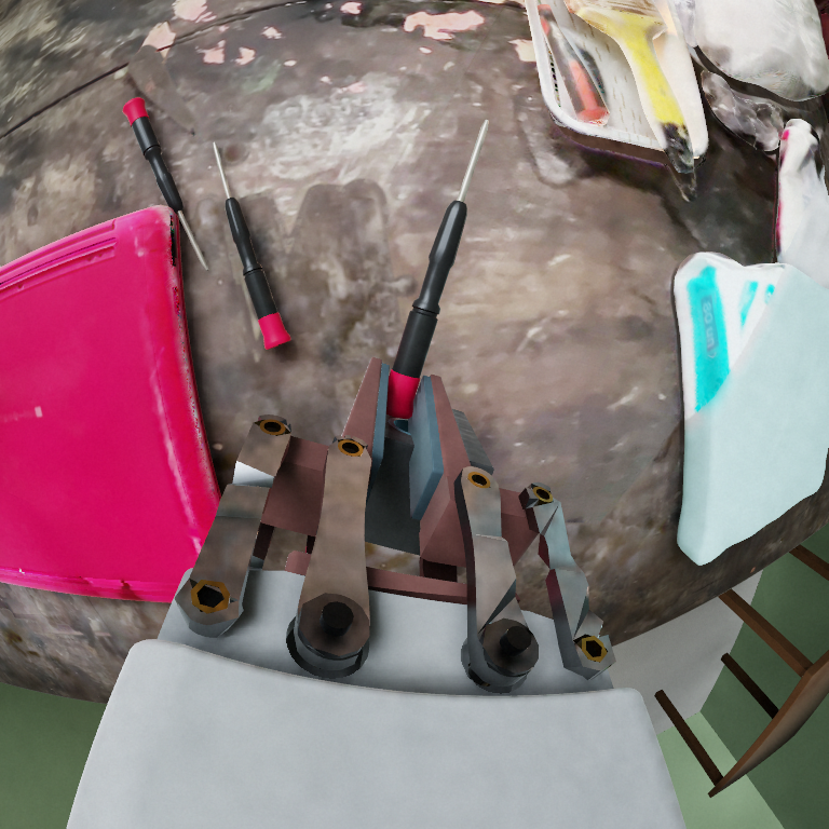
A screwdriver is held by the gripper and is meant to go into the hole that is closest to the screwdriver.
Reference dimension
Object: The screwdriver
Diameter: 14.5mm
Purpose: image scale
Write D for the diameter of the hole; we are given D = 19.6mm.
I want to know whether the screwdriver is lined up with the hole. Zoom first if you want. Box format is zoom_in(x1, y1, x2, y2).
zoom_in(310, 270, 500, 460)
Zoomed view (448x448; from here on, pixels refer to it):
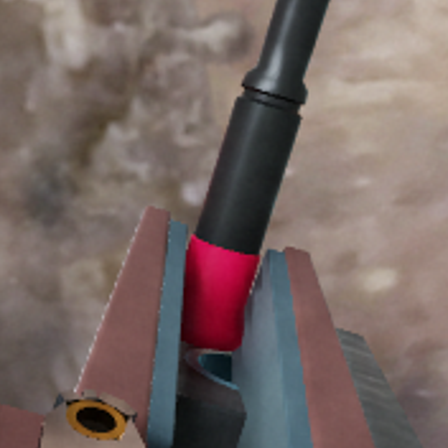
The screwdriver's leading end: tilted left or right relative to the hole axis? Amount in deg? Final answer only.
left, 1°
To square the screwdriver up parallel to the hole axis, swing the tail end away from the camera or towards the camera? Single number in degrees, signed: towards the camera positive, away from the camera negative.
-1
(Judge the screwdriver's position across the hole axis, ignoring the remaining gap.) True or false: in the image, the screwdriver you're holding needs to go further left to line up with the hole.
False
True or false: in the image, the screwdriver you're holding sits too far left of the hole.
True
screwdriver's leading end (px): [198, 336]
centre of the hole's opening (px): [254, 375]
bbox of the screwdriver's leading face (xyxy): [155, 320, 240, 353]
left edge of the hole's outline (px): [197, 357]
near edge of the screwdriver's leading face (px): [193, 346]
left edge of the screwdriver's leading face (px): [156, 322]
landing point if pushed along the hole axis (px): [192, 356]
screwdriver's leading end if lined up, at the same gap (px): [261, 354]
